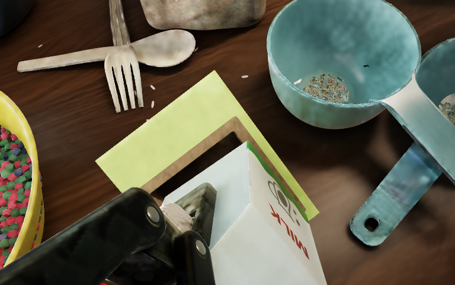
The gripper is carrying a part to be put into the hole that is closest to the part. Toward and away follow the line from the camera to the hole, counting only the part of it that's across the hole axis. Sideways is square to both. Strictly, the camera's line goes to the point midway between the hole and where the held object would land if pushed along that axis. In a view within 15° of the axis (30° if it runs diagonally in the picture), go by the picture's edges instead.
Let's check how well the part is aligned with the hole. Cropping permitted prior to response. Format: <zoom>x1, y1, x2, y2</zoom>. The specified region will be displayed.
<zoom>70, 15, 340, 285</zoom>
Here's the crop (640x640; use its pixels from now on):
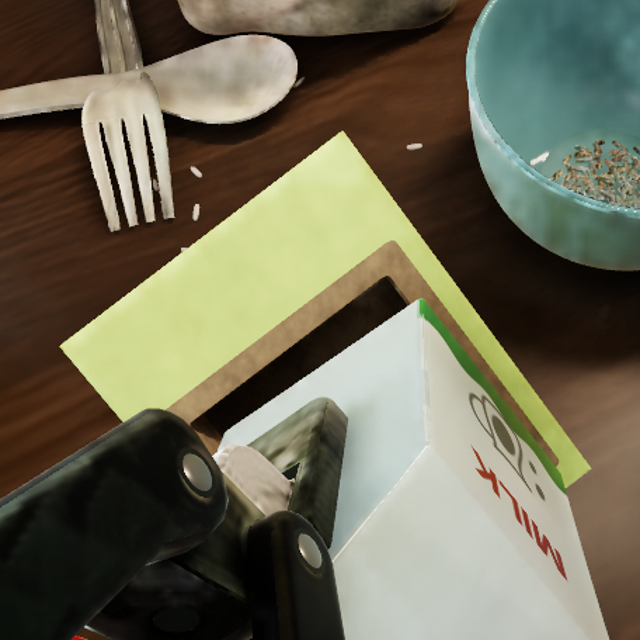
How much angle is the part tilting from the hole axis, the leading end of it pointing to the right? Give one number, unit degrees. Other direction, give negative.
12
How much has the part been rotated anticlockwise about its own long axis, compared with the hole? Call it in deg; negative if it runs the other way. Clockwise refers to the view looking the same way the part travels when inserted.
1
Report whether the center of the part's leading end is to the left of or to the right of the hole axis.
right
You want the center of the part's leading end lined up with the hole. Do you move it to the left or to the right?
left
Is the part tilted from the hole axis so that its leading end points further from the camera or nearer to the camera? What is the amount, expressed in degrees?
nearer, 11 degrees
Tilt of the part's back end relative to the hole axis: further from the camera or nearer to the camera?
further
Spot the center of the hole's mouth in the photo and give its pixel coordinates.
(362, 444)
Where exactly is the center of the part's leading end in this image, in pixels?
(394, 453)
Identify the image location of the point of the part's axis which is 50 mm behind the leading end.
(393, 623)
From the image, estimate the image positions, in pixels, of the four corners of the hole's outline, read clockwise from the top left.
(186, 425), (387, 272), (529, 461), (338, 608)
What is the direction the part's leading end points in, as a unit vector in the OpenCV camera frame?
[0.02, -0.37, 0.93]
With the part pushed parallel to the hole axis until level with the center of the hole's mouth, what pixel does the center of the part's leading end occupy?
(388, 439)
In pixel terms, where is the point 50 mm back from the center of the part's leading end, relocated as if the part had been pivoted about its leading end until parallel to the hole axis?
(436, 550)
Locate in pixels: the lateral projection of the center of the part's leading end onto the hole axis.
(366, 458)
